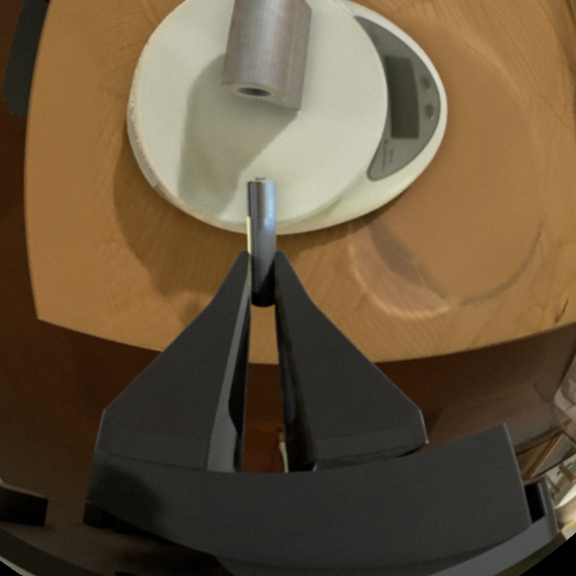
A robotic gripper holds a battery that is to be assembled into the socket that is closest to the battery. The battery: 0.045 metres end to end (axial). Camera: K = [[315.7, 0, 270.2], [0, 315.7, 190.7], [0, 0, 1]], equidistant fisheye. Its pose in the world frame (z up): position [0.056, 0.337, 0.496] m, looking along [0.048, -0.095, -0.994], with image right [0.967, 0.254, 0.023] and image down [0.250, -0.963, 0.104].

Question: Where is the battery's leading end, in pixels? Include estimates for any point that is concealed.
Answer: [260, 177]
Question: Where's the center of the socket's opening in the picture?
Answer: [253, 92]
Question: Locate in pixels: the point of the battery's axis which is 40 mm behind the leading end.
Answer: [262, 290]
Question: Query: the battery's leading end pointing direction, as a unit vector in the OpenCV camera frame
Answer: [-0.01, -0.99, -0.10]
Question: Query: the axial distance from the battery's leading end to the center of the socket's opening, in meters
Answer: 0.0267 m
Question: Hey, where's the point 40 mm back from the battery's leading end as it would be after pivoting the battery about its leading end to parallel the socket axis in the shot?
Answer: [246, 289]
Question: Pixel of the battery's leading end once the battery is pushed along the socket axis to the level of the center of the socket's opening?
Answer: [270, 98]
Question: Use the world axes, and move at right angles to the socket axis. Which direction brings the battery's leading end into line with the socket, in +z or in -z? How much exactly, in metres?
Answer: +z, 0.0062 m
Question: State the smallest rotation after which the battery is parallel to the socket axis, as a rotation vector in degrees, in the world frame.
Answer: [0, 0, -8]
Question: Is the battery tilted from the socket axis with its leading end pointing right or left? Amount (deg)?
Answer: Left, 7.8°
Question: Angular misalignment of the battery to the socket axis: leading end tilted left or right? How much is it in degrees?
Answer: Left, 7.8°
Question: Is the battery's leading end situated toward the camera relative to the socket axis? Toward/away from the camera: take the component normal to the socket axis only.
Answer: No
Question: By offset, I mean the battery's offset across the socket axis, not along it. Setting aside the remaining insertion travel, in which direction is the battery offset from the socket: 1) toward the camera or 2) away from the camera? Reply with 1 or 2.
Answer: 2
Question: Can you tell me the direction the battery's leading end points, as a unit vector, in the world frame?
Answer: [-0.26, 0.96, 0.00]
